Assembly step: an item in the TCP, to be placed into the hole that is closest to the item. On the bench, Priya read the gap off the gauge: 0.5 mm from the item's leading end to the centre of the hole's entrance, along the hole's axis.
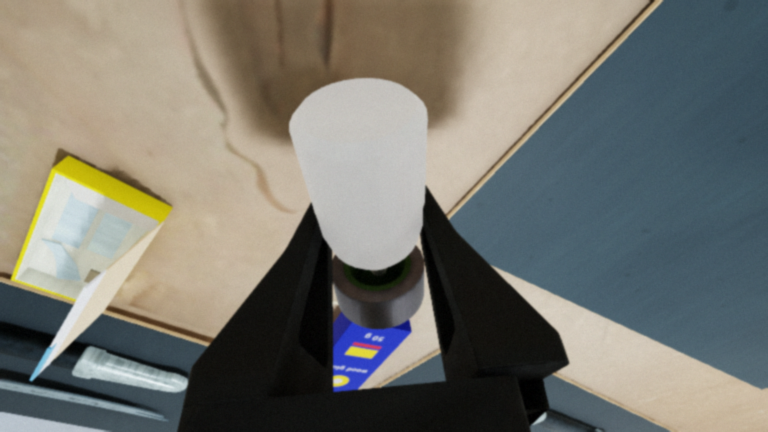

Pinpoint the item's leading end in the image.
(378, 269)

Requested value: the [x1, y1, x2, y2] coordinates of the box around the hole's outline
[349, 243, 405, 285]

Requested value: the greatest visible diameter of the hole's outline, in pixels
56 px

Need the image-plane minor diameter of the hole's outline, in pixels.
42 px

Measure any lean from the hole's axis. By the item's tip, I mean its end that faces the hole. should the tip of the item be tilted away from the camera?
no

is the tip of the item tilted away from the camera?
yes

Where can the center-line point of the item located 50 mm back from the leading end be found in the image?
(368, 189)

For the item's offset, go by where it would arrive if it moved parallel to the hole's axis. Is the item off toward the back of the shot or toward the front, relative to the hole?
Toward the front

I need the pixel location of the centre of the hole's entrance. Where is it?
(377, 263)

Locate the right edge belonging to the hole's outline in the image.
(404, 259)
